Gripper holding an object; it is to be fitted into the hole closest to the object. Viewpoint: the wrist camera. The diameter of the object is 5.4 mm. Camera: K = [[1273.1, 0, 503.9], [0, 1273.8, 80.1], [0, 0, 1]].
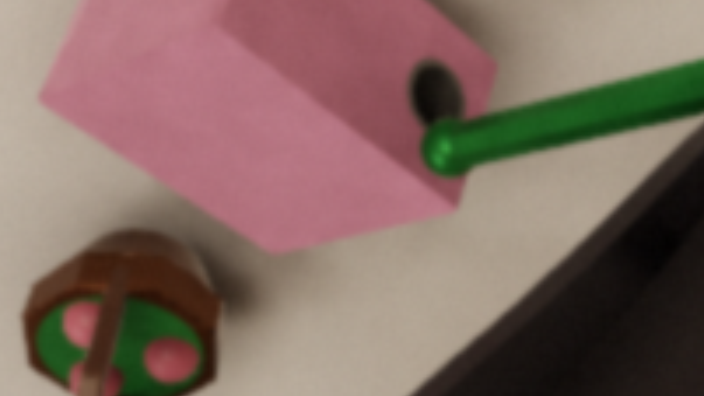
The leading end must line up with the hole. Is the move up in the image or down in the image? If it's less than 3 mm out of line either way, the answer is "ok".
up
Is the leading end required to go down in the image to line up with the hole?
no
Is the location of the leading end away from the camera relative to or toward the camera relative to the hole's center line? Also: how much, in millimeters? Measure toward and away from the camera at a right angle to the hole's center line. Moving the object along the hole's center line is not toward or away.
toward, 7.3 mm
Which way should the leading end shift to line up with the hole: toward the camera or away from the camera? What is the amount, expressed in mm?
away, 7.3 mm
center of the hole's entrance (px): (437, 98)
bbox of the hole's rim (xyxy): [413, 65, 460, 130]
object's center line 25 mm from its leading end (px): (658, 97)
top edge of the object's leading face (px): (421, 127)
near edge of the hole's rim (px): (414, 104)
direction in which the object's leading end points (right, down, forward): [-0.75, 0.21, 0.63]
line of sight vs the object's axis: 47°
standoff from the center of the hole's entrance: 3.8 mm
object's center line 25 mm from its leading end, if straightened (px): (656, 89)
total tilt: 2°
